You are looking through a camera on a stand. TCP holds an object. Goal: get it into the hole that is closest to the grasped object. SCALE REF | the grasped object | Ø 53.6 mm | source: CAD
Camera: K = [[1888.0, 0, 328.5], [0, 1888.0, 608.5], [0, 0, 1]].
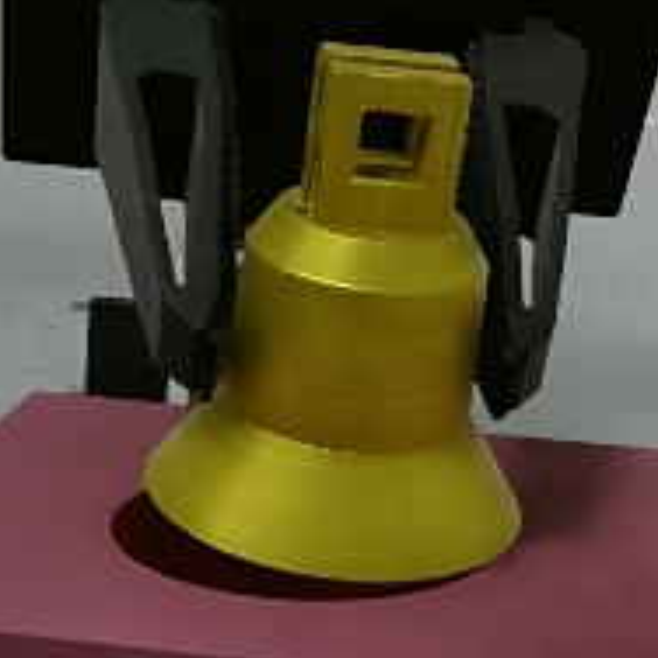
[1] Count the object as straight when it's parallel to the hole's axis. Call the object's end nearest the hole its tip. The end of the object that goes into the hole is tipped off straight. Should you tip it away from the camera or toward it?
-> toward

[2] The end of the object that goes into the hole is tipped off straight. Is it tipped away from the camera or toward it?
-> away

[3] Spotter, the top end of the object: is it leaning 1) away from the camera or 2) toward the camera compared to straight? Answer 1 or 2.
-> 2

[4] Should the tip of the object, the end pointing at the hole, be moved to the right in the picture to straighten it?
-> Yes

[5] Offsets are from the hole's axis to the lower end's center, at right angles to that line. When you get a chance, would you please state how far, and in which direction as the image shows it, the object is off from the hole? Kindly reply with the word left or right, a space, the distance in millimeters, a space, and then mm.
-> right 3.9 mm

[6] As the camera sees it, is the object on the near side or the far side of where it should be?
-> the far side
